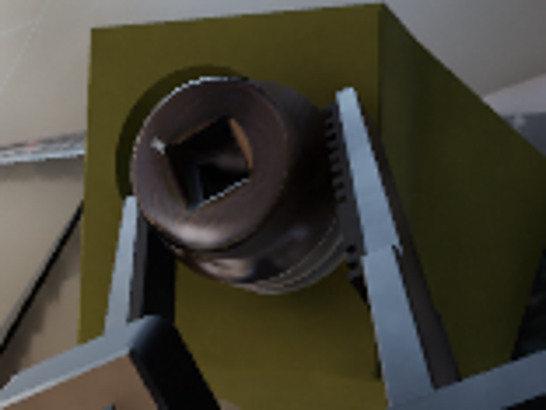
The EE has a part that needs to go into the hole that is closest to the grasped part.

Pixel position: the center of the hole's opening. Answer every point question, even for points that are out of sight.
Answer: x=199, y=158

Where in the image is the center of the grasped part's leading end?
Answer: x=276, y=198

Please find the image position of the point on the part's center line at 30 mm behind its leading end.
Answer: x=224, y=171

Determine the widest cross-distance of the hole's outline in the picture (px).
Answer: 190 px

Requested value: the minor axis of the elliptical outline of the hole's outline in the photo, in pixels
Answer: 171 px

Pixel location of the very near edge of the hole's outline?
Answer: x=285, y=185

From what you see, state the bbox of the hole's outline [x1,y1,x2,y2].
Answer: [115, 65, 289, 254]

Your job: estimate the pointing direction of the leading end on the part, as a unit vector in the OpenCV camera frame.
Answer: [0.43, 0.17, 0.89]

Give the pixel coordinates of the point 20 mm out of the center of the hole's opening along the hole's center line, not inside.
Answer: x=162, y=146

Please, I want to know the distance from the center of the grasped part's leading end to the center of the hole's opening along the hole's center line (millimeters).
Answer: 3 mm

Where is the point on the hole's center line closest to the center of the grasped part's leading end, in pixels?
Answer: x=194, y=157

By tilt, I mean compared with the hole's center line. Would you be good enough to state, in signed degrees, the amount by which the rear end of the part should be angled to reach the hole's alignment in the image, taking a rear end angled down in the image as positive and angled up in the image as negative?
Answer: +4°

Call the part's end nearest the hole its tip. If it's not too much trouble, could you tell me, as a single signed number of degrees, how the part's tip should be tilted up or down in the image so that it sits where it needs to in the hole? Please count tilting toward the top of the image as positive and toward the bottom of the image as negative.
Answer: +4°

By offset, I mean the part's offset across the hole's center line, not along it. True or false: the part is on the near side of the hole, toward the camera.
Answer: True

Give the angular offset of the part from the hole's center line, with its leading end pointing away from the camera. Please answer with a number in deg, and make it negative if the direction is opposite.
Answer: -3

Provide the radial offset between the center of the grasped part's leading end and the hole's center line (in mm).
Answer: 23 mm
